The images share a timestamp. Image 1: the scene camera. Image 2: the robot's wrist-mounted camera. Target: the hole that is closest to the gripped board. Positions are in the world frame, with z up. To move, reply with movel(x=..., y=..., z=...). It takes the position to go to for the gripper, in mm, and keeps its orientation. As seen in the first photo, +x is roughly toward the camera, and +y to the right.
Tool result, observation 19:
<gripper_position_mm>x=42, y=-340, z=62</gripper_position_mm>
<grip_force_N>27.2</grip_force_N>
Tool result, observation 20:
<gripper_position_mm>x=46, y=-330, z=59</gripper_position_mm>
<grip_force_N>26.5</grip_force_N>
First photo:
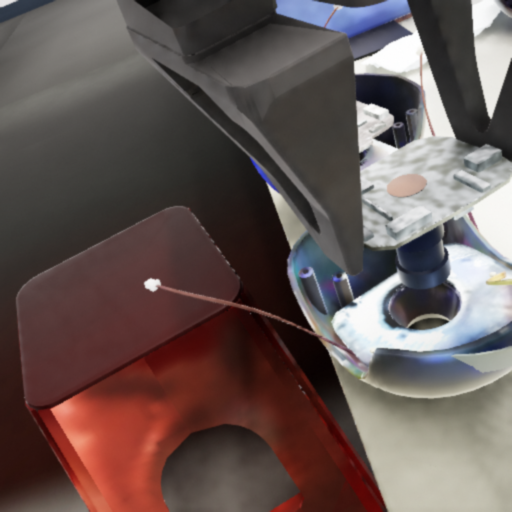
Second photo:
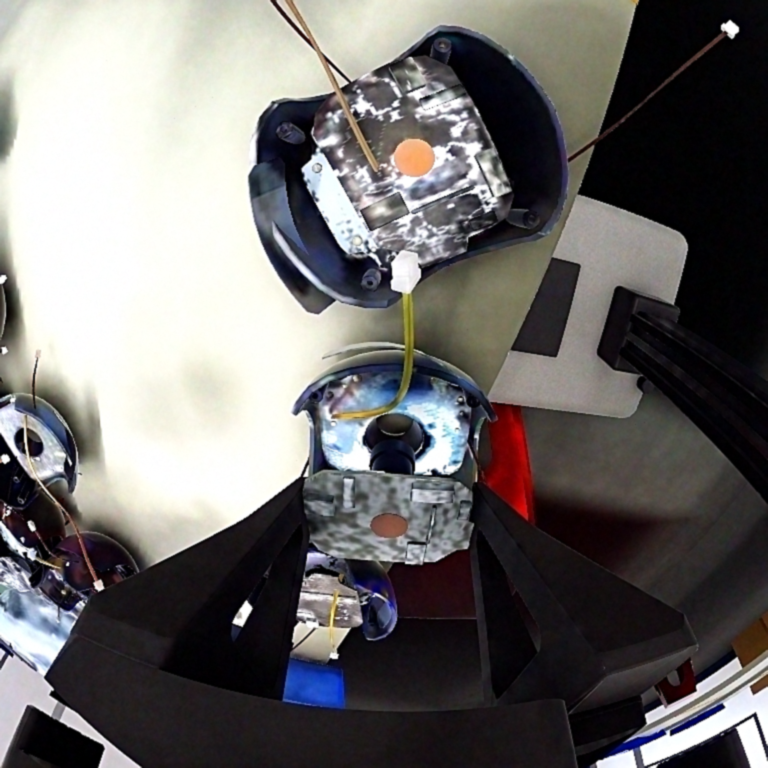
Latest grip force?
26.5 N
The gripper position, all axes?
x=46, y=-330, z=59
